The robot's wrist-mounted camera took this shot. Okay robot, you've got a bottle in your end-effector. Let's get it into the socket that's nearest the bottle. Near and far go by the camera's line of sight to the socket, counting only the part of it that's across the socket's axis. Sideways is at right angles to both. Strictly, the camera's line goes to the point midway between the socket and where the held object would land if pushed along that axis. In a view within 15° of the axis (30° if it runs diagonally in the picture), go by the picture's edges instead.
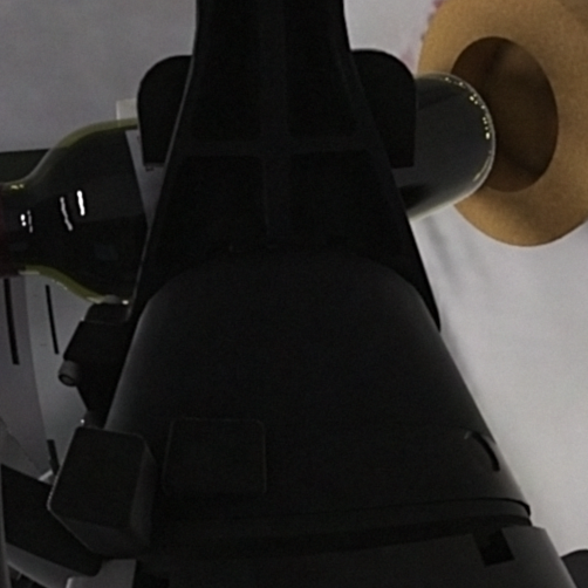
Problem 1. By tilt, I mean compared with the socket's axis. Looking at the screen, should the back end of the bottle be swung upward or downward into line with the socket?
upward

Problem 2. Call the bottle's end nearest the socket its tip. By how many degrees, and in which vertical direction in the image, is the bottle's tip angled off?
2° up

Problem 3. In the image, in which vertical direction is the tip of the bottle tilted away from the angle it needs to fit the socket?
Up

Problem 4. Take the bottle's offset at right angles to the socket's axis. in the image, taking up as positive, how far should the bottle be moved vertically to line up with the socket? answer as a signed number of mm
+2.0 mm

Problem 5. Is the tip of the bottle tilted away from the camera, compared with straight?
Yes

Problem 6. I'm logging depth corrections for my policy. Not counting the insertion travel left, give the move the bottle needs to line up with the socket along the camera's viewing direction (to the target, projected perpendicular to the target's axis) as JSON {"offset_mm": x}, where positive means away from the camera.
{"offset_mm": -28.1}
